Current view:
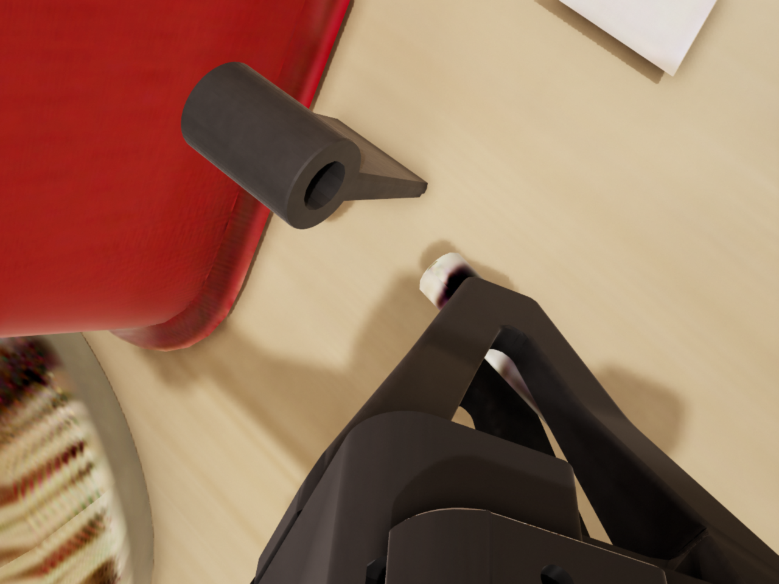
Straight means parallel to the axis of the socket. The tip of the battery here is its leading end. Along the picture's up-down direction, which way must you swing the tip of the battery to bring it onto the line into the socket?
Downward
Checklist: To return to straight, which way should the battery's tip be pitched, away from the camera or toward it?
The tip should be pitched 2.5° toward the camera.
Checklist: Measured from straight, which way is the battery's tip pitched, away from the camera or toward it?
The tip is pitched 2.5° away from the camera.
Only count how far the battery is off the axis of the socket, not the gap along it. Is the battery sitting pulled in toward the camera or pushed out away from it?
Pulled in toward the camera, 2 mm.
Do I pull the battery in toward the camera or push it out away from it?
Push it out away from the camera, 2 mm.
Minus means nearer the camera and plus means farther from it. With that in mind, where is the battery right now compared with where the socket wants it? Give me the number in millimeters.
-2 mm
